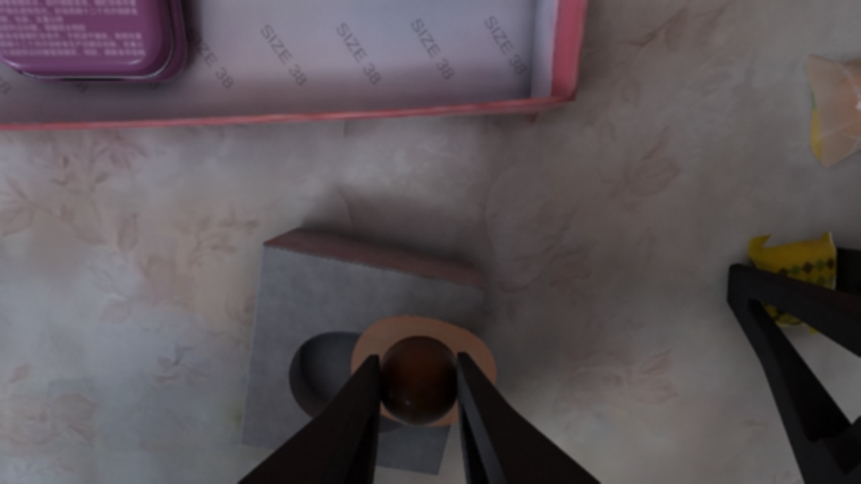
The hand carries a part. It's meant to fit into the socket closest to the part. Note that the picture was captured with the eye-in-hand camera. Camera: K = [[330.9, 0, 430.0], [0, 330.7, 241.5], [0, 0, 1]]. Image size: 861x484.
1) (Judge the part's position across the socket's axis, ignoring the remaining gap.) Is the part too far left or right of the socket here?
right

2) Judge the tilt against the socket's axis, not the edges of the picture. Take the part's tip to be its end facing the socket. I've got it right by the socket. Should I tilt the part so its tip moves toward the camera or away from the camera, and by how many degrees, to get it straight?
Tip toward the camera, 4°

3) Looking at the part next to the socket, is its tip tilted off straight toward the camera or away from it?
Its tip is tilted off away from the camera.

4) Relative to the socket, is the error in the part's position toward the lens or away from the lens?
Toward the lens
